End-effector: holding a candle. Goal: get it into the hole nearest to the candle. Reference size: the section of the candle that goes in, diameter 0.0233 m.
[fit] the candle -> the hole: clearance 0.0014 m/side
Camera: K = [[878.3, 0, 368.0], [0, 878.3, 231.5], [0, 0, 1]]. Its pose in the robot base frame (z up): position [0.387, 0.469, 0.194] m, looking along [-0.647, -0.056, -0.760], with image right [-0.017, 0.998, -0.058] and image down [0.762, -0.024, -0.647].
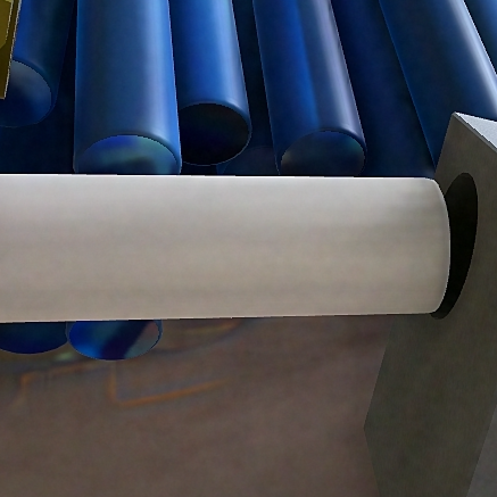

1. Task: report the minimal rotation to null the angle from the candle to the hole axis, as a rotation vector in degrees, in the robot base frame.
[-7, -3, -8]

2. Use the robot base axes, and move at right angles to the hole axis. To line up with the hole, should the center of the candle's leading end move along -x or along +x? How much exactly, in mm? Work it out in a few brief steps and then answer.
Move down in the image ≈ -0.5 mm, along [0.75, -0.22, -0.62]
Move farther from the camera ≈ -0.3 mm, along [-0.66, -0.25, -0.71]
x: -0.5 × 0.75 + -0.3 × -0.66 = -0.2 mm
So: 0.2 mm -x

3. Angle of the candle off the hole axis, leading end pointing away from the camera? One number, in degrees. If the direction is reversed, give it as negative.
0

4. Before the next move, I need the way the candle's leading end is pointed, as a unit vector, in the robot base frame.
[-0.15, 0.97, -0.21]

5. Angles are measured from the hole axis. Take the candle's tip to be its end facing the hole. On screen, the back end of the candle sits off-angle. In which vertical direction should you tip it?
Up

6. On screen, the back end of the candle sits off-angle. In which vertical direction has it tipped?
Down

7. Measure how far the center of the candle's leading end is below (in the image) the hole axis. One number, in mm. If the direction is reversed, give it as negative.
0.5

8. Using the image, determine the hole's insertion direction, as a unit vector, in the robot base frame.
[0.00, 0.94, -0.33]

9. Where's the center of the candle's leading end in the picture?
[433, 245]

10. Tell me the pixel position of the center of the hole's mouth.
[449, 245]

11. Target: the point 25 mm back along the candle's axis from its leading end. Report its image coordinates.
[289, 246]

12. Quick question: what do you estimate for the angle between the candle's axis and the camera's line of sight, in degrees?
74

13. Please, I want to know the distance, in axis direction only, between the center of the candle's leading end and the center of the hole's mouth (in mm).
2.9

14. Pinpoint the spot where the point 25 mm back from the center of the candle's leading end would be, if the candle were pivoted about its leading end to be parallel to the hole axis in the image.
[292, 217]
